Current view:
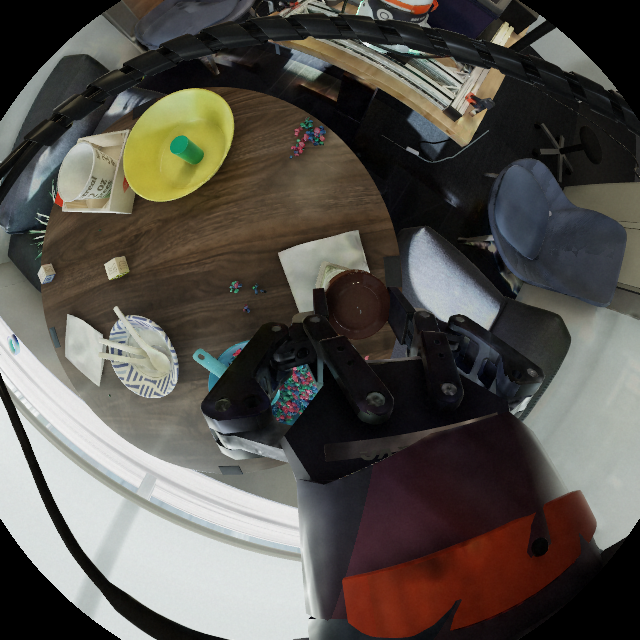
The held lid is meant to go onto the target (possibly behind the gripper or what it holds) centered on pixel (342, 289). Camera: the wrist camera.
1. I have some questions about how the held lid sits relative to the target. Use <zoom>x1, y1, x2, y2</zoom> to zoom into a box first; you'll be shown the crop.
<zoom>270, 230, 410, 370</zoom>
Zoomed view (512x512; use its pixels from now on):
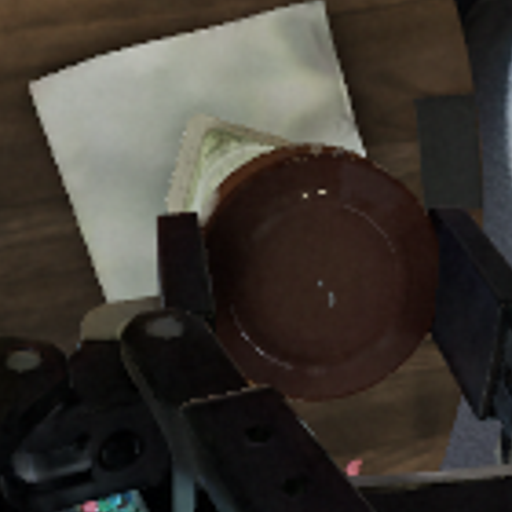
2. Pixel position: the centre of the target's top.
(263, 216)
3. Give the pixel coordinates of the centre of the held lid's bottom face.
(308, 265)
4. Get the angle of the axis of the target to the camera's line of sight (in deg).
12 degrees
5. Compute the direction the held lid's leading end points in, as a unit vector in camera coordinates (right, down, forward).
[-0.03, -0.31, 0.95]
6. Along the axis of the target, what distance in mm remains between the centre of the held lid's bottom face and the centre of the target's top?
Hard to tell from nearly end-on: roughly 101 to 130 mm. A side view would settle it.
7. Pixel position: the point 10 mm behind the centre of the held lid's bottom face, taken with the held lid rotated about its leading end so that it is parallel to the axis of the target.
(319, 277)
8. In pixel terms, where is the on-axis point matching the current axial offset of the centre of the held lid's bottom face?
(344, 311)
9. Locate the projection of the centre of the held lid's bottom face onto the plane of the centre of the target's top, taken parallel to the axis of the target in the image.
(240, 187)
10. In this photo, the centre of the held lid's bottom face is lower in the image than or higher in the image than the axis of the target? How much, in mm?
Higher, 9 mm
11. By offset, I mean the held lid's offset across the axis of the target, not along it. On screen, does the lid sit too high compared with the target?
Yes
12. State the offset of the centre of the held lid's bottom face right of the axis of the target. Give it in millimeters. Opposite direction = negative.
-7
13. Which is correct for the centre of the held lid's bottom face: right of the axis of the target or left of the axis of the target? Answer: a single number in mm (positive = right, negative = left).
-7
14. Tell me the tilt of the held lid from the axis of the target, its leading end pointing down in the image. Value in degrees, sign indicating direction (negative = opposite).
-2
